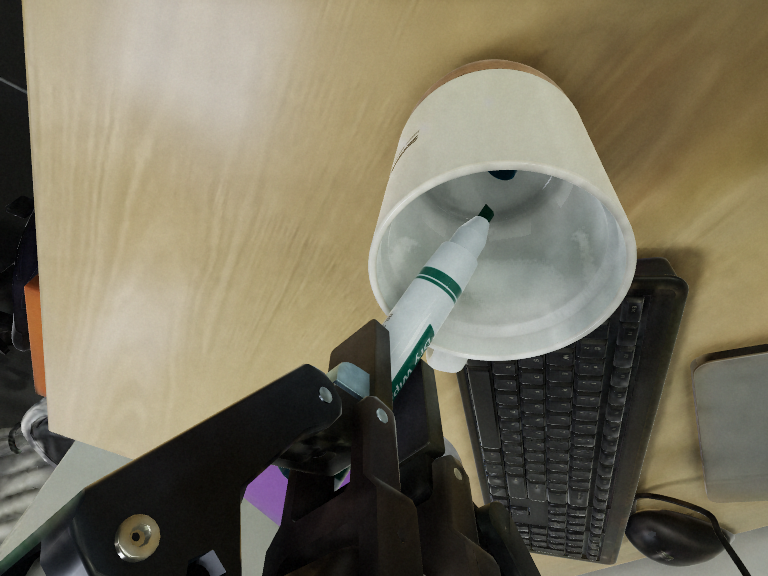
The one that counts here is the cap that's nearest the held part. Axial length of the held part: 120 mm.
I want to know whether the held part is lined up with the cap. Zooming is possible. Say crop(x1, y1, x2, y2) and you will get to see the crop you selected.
crop(440, 140, 580, 280)
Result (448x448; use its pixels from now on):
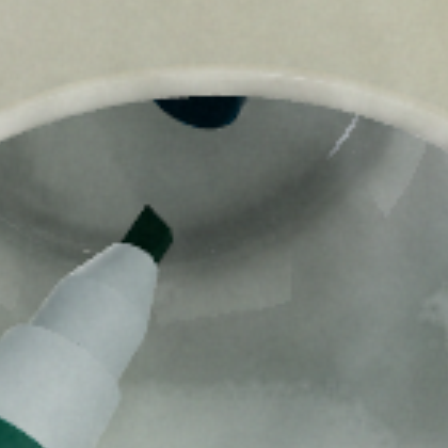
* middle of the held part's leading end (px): [158, 212]
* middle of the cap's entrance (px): [191, 90]
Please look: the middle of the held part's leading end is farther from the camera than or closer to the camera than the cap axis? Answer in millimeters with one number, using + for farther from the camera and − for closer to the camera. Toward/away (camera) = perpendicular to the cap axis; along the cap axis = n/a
-4.8
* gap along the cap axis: 21.6 mm
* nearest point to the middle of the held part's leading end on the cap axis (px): [111, 210]
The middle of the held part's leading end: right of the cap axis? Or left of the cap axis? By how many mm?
right, 5.0 mm
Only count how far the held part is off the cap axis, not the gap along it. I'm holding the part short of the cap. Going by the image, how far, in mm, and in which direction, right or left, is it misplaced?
5.0 mm, right
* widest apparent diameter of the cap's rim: 100 px
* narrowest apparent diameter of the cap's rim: 65 px
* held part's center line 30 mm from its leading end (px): [30, 401]
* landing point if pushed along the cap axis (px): [238, 89]
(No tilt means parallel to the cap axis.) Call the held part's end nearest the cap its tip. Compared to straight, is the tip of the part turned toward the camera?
Yes
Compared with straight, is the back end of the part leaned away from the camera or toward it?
Away from the camera
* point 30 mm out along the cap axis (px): [79, 259]
